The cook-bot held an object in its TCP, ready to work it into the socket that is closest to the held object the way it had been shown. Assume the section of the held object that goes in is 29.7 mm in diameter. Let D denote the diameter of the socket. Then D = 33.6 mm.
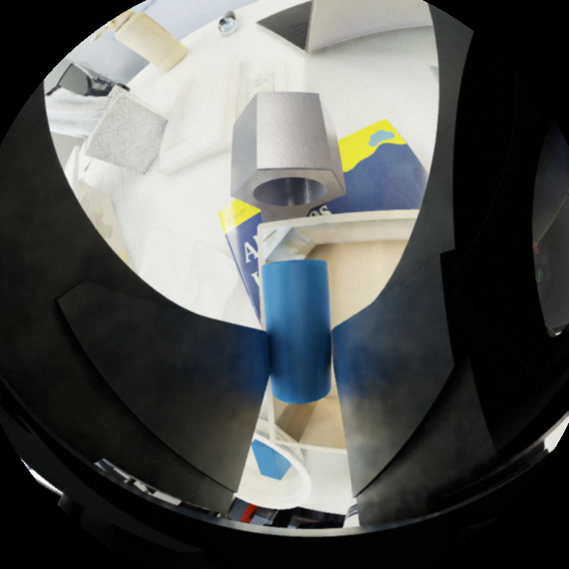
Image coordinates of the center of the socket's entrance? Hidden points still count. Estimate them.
(289, 193)
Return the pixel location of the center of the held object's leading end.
(294, 262)
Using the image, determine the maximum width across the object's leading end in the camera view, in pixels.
67 px
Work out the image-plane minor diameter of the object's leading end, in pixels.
6 px
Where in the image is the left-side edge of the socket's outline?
(252, 196)
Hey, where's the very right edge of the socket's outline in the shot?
(326, 192)
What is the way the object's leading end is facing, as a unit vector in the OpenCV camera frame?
[-0.06, -1.00, -0.02]
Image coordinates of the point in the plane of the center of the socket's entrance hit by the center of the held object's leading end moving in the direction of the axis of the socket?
(290, 195)
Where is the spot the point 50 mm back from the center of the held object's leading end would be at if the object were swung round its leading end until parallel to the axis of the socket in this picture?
(299, 370)
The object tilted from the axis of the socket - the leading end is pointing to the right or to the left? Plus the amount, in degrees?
left, 0.7°
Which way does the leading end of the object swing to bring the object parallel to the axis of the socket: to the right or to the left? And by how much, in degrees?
right, 0.7°
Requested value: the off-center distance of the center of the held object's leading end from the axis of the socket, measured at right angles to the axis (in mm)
1.9 mm
